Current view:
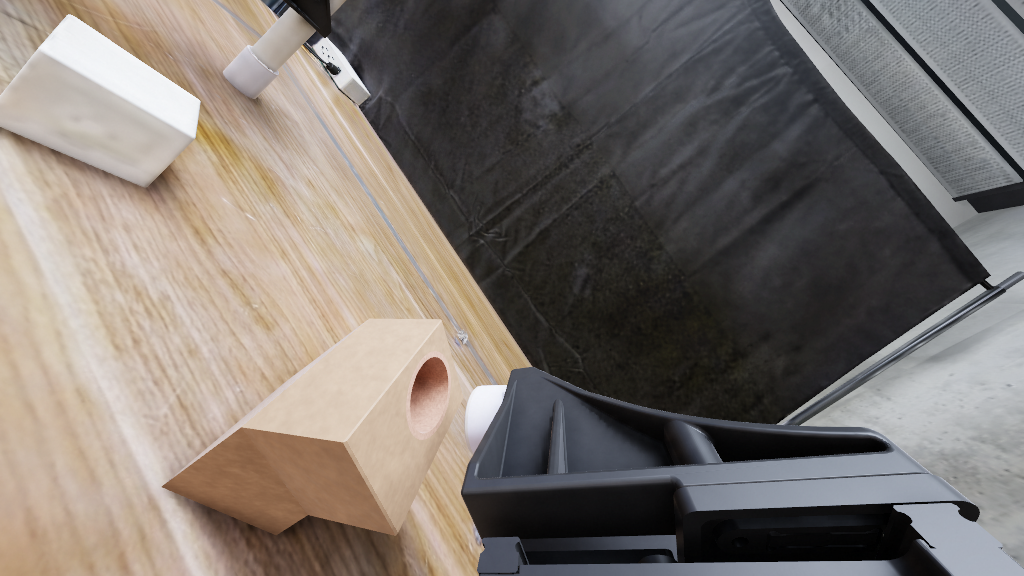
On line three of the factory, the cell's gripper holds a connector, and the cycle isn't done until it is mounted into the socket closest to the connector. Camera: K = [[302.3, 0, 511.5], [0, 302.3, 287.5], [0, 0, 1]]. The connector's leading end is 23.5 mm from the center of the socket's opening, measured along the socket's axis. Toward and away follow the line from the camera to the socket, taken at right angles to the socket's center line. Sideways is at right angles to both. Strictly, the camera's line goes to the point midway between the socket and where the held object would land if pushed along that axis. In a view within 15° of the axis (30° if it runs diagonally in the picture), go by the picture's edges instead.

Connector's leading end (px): (478, 419)
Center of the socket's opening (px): (431, 393)
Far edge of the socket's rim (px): (447, 396)
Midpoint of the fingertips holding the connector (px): (530, 395)
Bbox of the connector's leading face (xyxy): [463, 385, 491, 456]
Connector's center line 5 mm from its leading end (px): (487, 420)
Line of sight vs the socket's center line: 61°
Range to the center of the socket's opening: 17.1 cm
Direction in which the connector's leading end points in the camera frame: [-0.94, 0.12, 0.31]
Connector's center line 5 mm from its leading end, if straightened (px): (487, 420)
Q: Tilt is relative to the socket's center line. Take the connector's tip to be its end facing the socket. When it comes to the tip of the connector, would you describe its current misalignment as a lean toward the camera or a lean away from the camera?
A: Away
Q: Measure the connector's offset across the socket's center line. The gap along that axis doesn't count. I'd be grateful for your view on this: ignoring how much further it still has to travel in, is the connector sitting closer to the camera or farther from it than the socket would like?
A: farther
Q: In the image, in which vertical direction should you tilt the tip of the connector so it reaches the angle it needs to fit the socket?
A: Up
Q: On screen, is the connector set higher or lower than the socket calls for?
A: lower
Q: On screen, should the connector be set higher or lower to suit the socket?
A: higher
